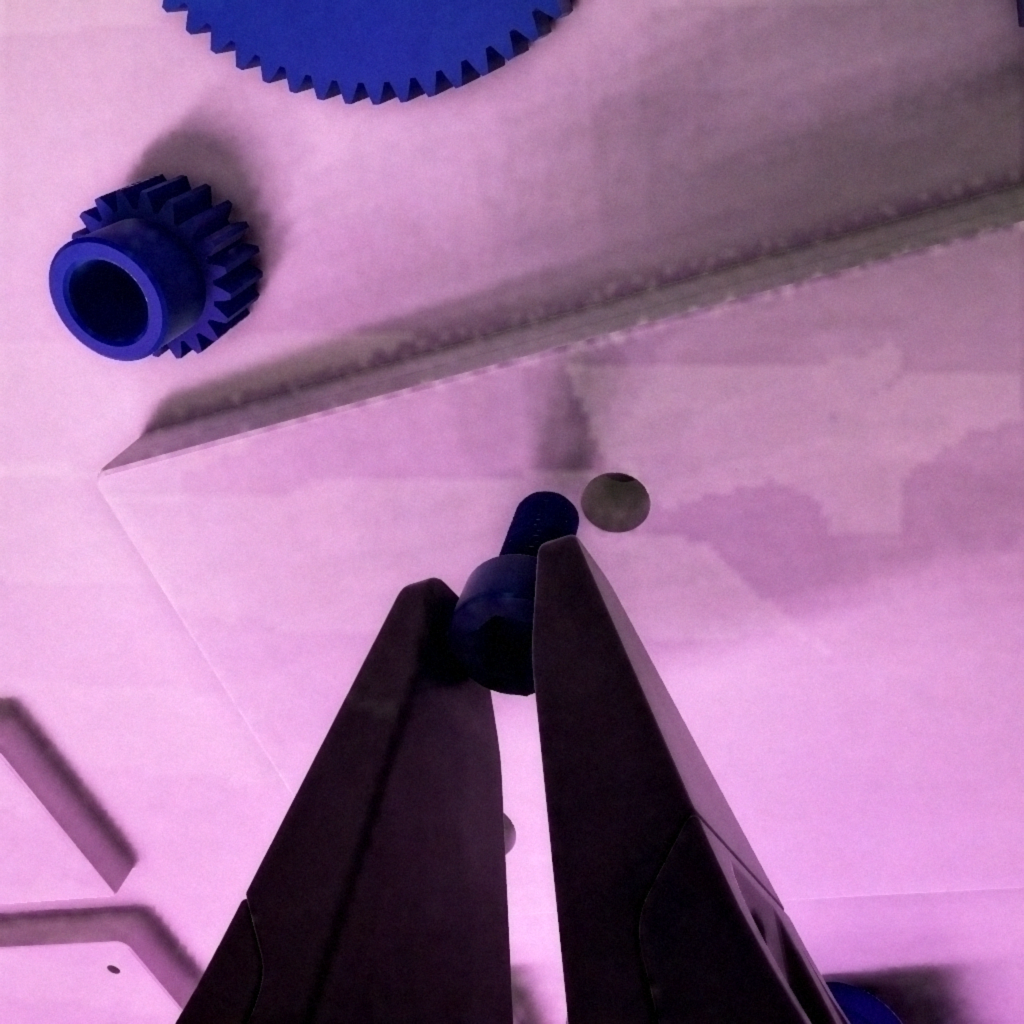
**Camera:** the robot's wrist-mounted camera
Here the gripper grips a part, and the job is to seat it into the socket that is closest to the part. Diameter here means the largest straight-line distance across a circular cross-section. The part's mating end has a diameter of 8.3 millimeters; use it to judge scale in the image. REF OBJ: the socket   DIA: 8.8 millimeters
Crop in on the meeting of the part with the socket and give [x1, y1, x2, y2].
[420, 380, 740, 700]
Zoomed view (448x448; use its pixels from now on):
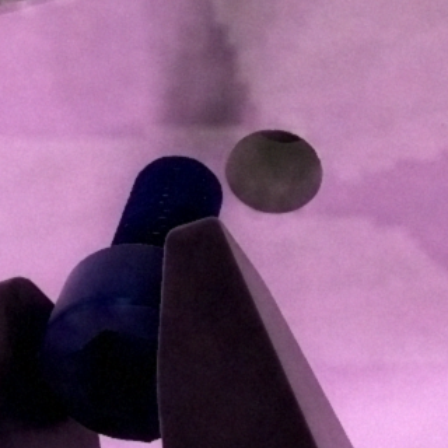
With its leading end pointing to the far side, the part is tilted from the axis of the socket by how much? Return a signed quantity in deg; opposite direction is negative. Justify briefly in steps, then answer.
If it were straight, the part would be seen about 33° from end-on
It's seen about 29° from end-on
Its back end leans 33 - 29 = 4° to the near side, so its leading end points to the far side
Final answer: 4
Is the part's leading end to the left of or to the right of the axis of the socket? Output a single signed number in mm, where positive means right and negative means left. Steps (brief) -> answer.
Leading end at (178, 193), socket at (273, 172)
Gap along the axis ≈ 5.3 mm
Pushed straight in, it lands at (186, 164)
Its miss has a component of 86.3 px left
Scale that way ≈ 10.54 px/mm
Offset = 86.3 / 10.54 = 8.2 mm
Final answer: -8.2
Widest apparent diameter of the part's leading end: 90 px
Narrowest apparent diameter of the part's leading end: 78 px
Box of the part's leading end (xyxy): [134, 152, 223, 232]
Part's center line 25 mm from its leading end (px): (127, 345)
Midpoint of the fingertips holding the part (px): (117, 288)
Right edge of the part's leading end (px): (222, 203)
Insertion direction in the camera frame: [0.18, -0.51, 0.84]
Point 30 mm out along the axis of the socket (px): (239, 376)
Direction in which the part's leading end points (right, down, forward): [0.19, -0.45, 0.87]
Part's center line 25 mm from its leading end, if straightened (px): (128, 365)
